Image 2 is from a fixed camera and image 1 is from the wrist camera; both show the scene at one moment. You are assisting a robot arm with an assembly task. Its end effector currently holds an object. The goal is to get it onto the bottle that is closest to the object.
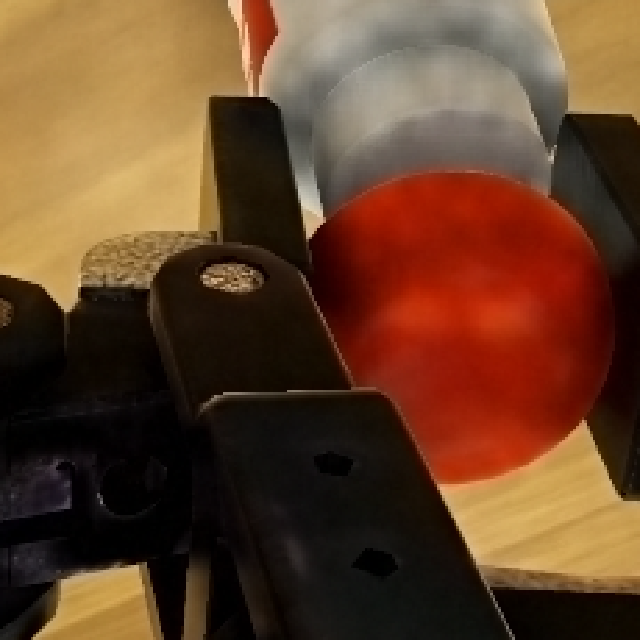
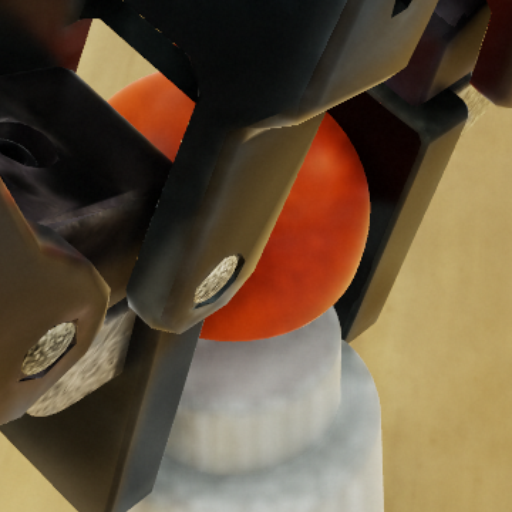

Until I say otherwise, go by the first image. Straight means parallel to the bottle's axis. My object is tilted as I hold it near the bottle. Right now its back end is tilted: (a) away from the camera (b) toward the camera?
b
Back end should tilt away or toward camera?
away
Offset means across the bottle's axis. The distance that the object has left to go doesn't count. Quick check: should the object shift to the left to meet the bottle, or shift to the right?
It should shift to the right.
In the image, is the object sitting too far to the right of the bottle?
No
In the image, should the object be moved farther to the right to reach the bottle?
Yes
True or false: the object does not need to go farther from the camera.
True
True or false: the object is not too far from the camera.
False
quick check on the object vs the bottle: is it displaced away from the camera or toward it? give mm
away from the camera, 2.9 mm
